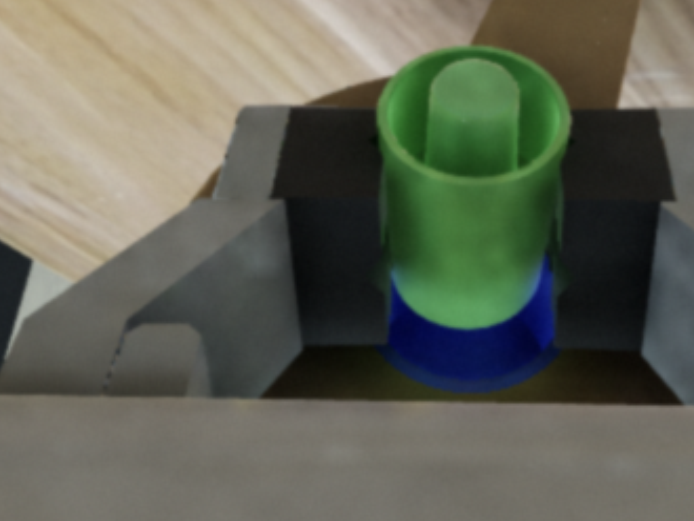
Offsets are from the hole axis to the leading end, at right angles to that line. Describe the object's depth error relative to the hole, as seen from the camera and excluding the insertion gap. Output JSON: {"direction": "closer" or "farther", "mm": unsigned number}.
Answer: {"direction": "farther", "mm": 2.4}
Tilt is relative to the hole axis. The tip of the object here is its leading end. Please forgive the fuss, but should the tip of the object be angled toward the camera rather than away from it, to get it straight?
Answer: No
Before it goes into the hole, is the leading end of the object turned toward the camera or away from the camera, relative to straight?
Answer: toward
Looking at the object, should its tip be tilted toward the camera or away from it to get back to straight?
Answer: away
